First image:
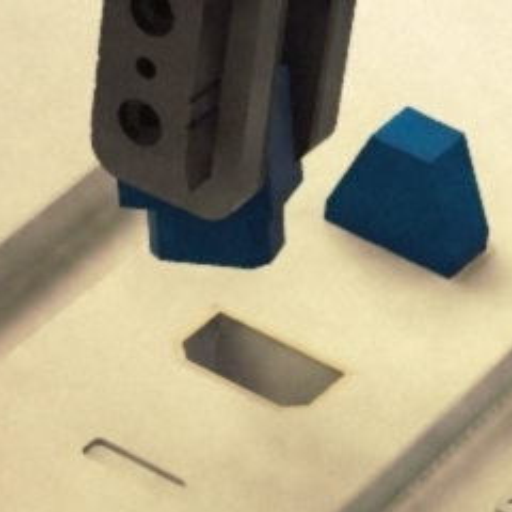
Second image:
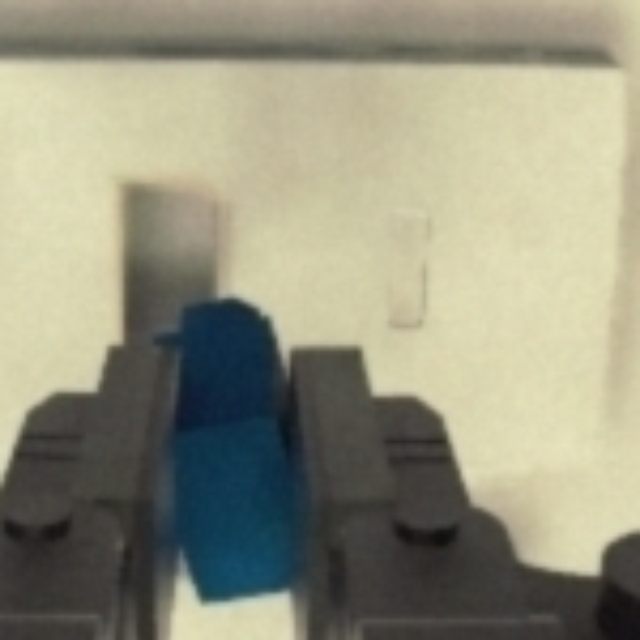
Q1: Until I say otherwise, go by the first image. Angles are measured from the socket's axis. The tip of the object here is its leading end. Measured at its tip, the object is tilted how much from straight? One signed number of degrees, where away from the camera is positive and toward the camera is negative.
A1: -9.8°
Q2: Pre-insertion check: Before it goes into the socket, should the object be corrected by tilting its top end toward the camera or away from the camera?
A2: Its top end should be tilted 9.8° toward the camera.
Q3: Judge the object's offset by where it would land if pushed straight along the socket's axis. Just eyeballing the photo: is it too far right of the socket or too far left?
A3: It's too far left.
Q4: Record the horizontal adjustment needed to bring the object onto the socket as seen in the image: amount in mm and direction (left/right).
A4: 7 mm right
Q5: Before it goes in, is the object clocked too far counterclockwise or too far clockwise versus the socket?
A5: counterclockwise
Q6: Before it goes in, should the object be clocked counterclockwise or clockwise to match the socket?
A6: clockwise
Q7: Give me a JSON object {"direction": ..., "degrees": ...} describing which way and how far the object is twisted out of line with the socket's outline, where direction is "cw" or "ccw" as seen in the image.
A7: {"direction": "ccw", "degrees": 14.4}
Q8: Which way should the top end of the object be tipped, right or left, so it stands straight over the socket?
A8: It should be tipped right.
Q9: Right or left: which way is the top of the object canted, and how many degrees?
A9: Left, 10.1 degrees
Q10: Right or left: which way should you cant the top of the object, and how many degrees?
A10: Right, 10.1 degrees
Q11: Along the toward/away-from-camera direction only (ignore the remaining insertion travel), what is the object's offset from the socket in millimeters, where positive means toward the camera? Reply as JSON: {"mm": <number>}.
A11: {"mm": 3}
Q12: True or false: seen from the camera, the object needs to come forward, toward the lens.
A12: False
